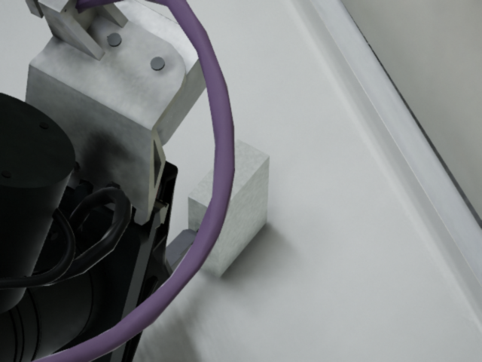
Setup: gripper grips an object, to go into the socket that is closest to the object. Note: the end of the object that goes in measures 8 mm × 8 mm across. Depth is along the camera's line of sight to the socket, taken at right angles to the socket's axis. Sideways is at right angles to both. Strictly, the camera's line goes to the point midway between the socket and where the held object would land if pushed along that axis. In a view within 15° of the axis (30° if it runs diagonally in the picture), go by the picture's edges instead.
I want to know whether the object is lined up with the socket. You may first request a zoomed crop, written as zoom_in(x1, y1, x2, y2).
zoom_in(130, 200, 230, 300)
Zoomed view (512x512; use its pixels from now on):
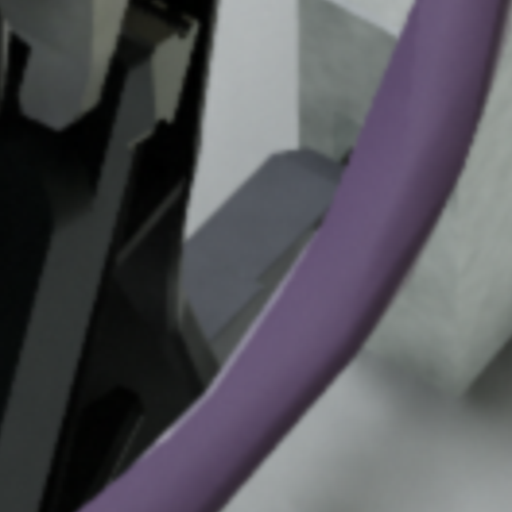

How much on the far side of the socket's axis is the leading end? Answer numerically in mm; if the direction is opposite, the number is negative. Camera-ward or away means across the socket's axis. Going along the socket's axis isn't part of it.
4.0

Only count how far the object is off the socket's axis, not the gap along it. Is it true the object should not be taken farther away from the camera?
Yes

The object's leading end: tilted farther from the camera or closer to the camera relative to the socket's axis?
Farther

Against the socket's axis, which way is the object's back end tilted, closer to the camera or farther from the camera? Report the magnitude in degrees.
8.4° closer
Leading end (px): [330, 176]
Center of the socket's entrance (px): [374, 161]
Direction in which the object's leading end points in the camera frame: [0.53, -0.54, 0.65]
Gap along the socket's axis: 1.8 mm
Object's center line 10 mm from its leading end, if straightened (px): [266, 250]
